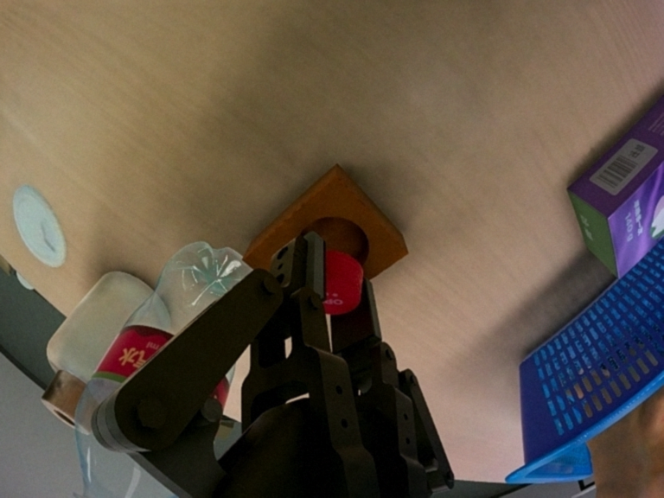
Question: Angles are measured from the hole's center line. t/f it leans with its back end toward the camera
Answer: false

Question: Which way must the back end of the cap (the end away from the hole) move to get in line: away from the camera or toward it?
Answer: Toward it

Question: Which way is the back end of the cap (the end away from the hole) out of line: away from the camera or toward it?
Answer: Away from the camera

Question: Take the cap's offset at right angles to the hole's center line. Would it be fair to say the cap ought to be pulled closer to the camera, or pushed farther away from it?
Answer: pulled

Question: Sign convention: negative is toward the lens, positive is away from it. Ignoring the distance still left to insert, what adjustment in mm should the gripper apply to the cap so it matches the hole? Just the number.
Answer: -5.2

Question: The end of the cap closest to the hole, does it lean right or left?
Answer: It leans right.

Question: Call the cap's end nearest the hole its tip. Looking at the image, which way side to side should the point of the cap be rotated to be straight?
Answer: Left

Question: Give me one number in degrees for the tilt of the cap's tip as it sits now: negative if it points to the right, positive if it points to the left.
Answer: -4°
